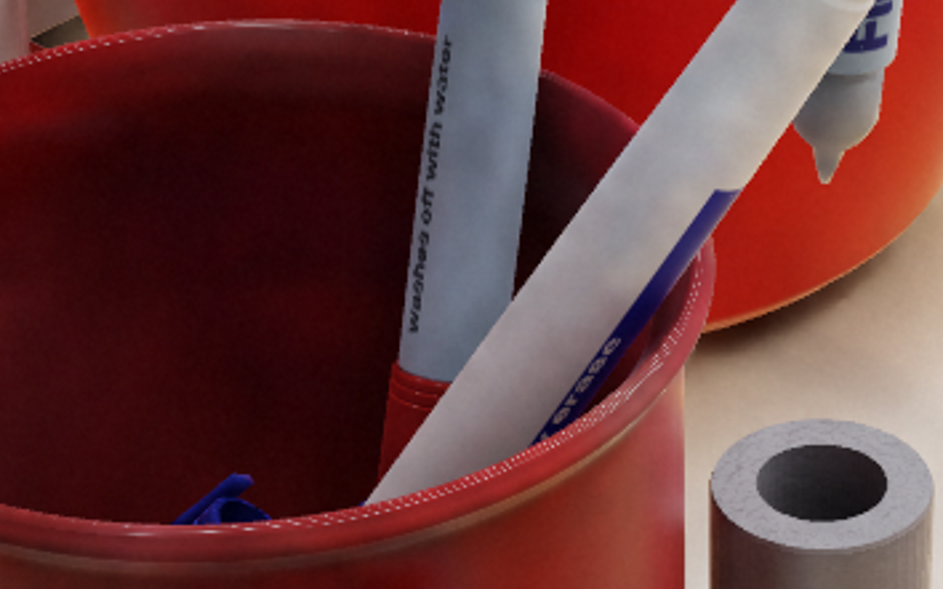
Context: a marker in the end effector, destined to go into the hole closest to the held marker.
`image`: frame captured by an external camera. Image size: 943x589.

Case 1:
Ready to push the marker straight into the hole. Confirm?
No. Swing the marker's rear end 5° left, pivoting on its bottom. Then slide it straight in.
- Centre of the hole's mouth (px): (821, 482)
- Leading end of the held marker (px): (824, 181)
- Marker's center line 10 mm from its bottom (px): (835, 91)
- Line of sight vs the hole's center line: 54°
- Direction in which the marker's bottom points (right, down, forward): [-0.10, 0.84, 0.53]
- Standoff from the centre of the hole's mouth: 35 mm
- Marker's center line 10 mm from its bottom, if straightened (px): (826, 90)
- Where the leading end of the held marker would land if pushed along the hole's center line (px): (819, 481)
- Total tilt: 5°
